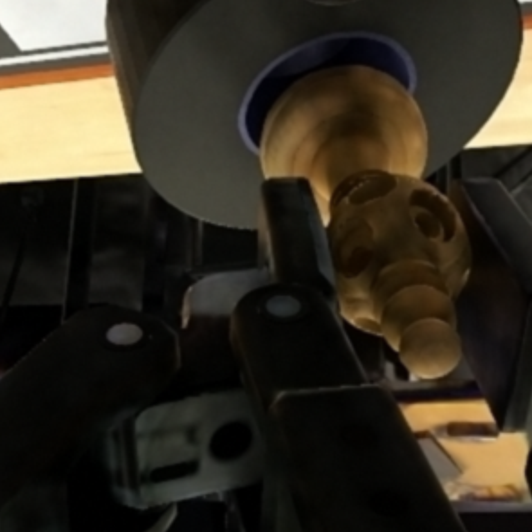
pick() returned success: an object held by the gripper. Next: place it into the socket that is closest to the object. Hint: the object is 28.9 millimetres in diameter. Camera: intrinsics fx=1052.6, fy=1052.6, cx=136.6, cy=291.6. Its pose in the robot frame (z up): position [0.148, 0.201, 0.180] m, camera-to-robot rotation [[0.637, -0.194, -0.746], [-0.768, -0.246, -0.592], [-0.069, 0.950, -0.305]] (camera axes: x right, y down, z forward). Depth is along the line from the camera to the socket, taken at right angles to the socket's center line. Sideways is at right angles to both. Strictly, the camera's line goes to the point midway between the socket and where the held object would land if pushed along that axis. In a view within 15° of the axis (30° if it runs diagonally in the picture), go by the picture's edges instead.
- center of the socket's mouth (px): (327, 103)
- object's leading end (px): (339, 140)
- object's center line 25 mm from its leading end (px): (365, 202)
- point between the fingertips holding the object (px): (373, 231)
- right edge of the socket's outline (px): (408, 68)
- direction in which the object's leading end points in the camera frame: [0.00, -0.52, 0.86]
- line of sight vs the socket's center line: 49°
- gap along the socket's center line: 8.9 mm
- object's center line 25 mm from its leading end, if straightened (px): (383, 249)
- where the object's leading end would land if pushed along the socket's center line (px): (325, 106)
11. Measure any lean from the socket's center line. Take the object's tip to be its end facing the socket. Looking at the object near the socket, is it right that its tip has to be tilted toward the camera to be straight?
Yes
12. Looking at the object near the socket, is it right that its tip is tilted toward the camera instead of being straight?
No
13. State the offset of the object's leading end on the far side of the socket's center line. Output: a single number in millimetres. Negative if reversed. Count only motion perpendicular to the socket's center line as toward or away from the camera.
0.4
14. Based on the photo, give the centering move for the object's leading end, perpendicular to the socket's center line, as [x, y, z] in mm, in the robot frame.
[0.6, 0.2, -0.2]
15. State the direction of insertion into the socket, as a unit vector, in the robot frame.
[-0.39, 0.00, -0.92]
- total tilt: 26°
